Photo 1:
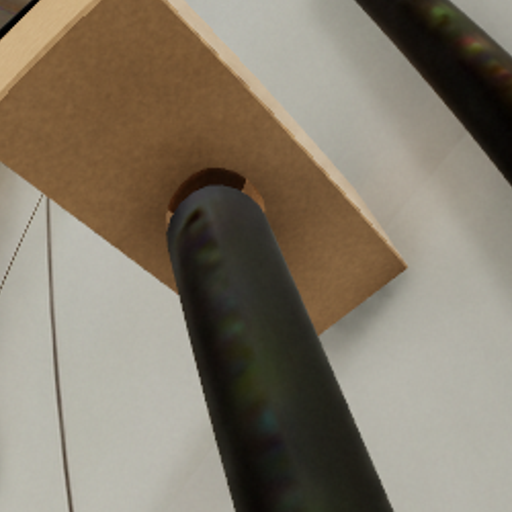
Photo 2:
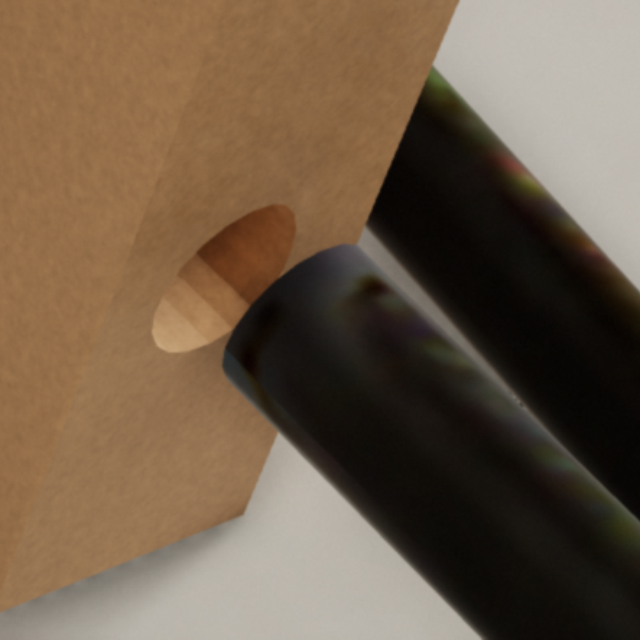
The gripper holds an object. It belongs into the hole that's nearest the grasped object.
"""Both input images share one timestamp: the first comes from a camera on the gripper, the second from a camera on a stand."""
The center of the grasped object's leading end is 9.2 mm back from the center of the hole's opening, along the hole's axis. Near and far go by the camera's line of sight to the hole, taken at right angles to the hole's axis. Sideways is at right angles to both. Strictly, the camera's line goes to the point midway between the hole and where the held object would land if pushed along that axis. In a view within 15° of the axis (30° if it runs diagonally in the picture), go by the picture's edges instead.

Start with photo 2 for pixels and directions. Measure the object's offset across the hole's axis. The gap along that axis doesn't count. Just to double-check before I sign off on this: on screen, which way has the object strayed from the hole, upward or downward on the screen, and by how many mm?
Upward, 2.3 mm
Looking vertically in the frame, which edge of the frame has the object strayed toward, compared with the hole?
The top edge
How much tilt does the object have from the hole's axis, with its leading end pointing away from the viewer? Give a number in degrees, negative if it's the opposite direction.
1
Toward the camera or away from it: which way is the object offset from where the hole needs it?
Toward
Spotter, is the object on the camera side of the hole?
Yes
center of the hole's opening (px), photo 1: [213, 213]
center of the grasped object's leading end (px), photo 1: [215, 230]
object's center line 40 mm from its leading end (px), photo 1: [271, 398]
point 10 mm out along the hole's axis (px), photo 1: [225, 243]
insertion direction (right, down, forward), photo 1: [-0.33, -0.71, 0.63]
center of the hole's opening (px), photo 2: [226, 278]
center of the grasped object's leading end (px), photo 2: [294, 313]
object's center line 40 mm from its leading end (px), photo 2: [554, 573]
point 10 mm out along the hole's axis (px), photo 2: [289, 340]
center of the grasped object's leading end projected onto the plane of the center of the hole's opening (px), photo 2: [236, 256]
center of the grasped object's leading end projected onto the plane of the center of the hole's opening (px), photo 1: [204, 203]
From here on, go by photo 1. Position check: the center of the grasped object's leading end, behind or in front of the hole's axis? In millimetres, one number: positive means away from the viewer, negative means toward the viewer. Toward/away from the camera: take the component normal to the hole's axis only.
-2.8
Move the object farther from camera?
Yes
